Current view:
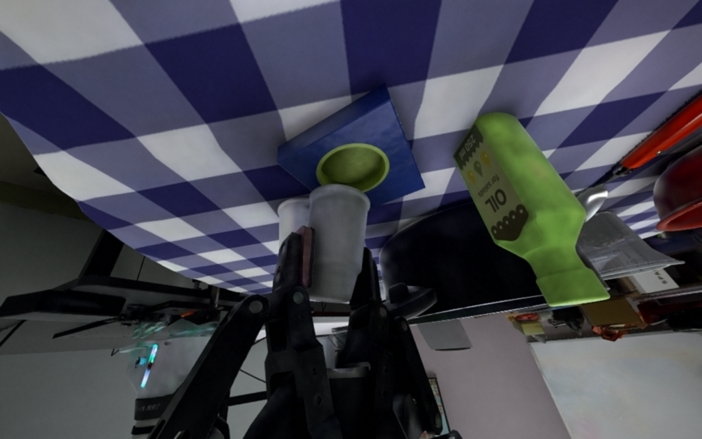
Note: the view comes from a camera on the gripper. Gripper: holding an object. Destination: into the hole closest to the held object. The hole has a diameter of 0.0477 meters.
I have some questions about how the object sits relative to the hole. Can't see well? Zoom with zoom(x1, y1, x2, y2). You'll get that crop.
zoom(230, 120, 490, 380)
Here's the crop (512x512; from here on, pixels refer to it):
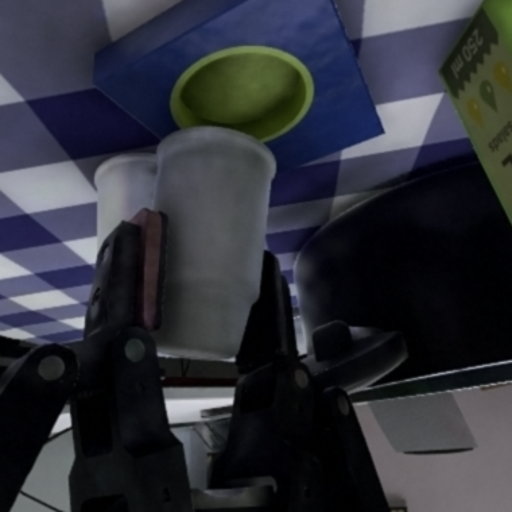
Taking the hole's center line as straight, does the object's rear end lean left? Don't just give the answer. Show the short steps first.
Leading end at (216, 162)
50 mm back along its center line: (199, 290)
If it were straight, that would be at (231, 288)
The difference has a component of 31.8 px left
At about 3.05 px/mm, that's 31.8 / 3.05 = 10.4 mm
Its rear end leans asin(10.4 / 50) = 12° that way, so its leading end points right
Answer: yes
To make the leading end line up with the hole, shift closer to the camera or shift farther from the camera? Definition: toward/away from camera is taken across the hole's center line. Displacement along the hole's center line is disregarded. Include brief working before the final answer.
Leading end at (216, 162), hole at (242, 103)
Gap along the axis ≈ 14.2 mm
Pushed straight in, it lands at (213, 133)
Its miss has a component of 24.7 px farther from the camera
Scale that way ≈ 1.7 px/mm
Offset = 24.7 / 1.7 = 14.5 mm
Answer: closer
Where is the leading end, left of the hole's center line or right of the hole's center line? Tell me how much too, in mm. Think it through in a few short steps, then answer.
Leading end at (216, 162), hole at (242, 103)
Gap along the axis ≈ 14.2 mm
Pushed straight in, it lands at (213, 133)
Its miss has a component of 33.2 px left
Scale that way ≈ 2.59 px/mm
Offset = 33.2 / 2.59 = 12.8 mm
Answer: left, 12.8 mm
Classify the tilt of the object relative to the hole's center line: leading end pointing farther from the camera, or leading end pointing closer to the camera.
closer
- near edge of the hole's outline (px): (238, 53)
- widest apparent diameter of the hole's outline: 130 px
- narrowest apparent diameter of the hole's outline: 88 px
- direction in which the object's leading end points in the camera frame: [0.09, -0.88, 0.46]
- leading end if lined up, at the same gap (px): (247, 134)
